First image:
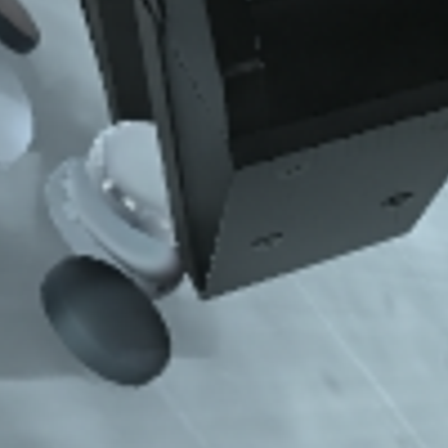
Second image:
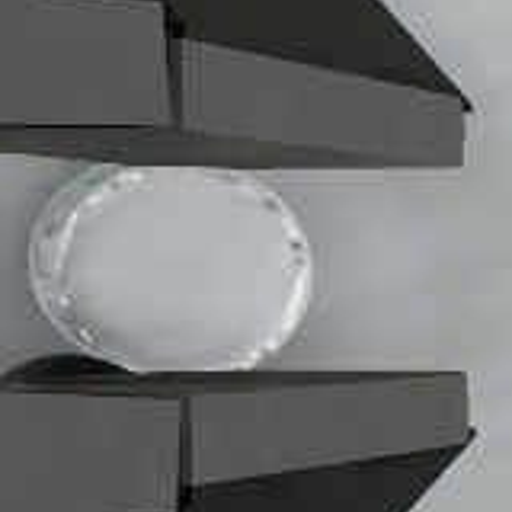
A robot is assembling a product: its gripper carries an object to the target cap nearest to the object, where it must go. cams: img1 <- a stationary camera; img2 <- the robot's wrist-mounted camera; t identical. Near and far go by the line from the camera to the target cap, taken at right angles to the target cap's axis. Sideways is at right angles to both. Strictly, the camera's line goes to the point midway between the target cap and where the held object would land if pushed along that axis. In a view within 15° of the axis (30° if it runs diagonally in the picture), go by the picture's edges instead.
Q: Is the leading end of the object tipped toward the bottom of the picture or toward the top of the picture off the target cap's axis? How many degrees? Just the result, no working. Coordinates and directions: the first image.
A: Down, 15°
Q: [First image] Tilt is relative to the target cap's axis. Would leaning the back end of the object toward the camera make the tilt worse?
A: Yes
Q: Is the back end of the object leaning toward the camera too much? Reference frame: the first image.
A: Yes
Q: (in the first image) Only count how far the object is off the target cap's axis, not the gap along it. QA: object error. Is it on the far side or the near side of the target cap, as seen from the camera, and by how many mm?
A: Far side, 0.7 mm
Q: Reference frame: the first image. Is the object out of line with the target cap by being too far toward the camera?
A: No
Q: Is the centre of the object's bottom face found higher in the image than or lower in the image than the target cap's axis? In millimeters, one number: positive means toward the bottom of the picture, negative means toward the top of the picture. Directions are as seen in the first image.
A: 0.5
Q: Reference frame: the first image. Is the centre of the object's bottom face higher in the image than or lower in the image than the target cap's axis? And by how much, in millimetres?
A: Lower, 0.5 mm
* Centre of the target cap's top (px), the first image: (128, 219)
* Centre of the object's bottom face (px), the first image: (167, 191)
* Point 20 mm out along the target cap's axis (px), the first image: (249, 113)
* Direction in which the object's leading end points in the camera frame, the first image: [-0.54, 0.65, 0.54]
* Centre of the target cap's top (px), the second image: (161, 265)
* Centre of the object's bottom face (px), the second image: (189, 270)
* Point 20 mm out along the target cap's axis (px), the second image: (224, 290)
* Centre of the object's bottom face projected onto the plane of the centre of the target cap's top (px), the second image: (171, 264)
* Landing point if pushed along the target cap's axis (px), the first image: (133, 221)
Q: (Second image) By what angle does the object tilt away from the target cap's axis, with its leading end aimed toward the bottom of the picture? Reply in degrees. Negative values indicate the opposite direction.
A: 6
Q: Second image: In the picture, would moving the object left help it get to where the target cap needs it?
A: Yes
